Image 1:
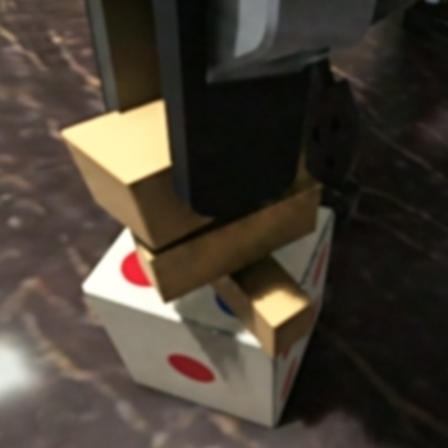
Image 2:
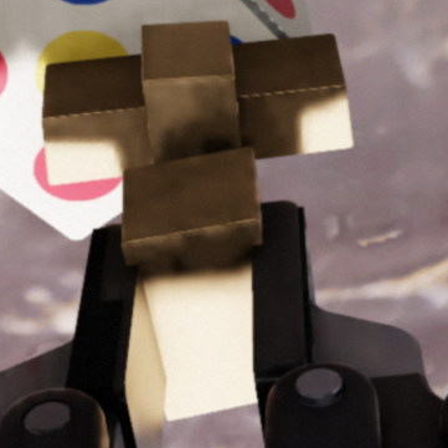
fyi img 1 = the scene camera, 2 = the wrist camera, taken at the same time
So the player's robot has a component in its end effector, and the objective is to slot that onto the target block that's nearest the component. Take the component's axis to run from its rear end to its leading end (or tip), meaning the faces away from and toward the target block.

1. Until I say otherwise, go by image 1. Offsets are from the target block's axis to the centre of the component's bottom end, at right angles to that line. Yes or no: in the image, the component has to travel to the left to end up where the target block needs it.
No
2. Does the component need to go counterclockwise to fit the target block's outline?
No
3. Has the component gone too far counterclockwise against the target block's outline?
Yes
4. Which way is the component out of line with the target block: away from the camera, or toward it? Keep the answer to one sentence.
It is out of line toward the camera.
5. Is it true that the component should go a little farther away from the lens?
Yes
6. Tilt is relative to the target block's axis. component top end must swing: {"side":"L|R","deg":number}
{"side":"R","deg":3}
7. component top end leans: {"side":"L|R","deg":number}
{"side":"L","deg":3}
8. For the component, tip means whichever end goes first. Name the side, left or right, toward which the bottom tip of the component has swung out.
right
